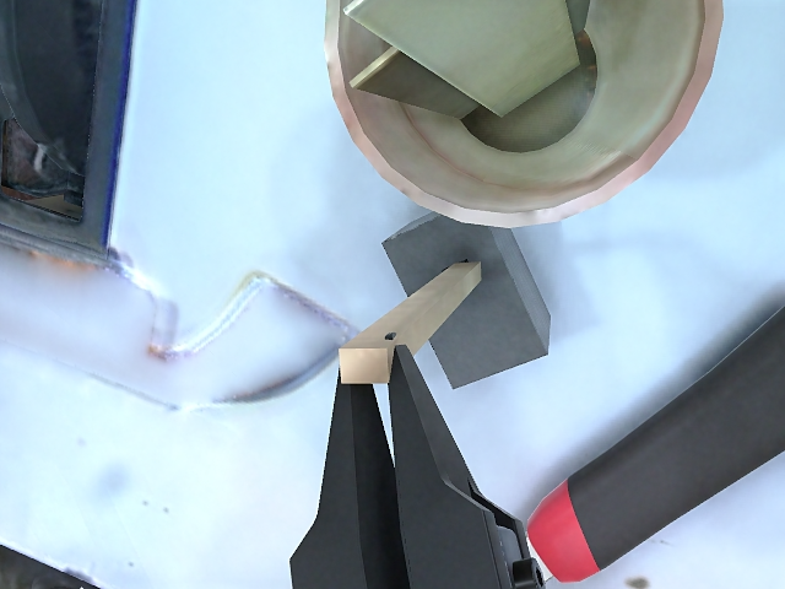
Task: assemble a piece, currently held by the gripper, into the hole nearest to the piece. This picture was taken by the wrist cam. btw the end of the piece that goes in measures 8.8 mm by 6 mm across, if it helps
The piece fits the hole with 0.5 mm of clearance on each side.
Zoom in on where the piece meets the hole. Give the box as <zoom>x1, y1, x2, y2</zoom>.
<zoom>400, 200, 530, 330</zoom>
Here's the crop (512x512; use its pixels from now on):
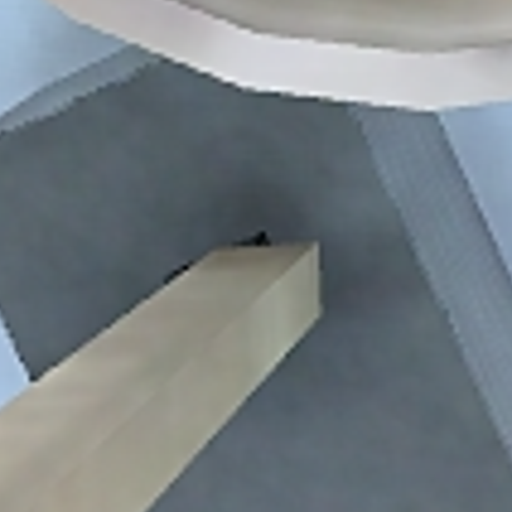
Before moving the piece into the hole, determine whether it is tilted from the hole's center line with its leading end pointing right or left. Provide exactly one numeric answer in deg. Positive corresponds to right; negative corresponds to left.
1
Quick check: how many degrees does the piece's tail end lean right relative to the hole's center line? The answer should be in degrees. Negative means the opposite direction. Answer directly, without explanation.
-1
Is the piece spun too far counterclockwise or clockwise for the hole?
Clockwise
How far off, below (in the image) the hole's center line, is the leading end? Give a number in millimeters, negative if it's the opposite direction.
-2
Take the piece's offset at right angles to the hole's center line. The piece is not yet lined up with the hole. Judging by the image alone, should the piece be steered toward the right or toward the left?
Toward the left
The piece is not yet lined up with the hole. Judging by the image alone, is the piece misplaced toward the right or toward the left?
Toward the right
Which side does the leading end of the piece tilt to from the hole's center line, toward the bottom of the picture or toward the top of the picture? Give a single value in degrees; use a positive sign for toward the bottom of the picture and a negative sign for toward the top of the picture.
5
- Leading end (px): [269, 280]
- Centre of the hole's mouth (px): [229, 291]
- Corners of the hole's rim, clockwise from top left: [159, 277], [264, 231], [299, 306], [195, 351]
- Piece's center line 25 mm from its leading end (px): [215, 328]
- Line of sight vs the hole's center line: 16°
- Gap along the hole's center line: 2 mm
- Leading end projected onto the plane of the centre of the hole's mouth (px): [272, 275]
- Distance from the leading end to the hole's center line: 4 mm
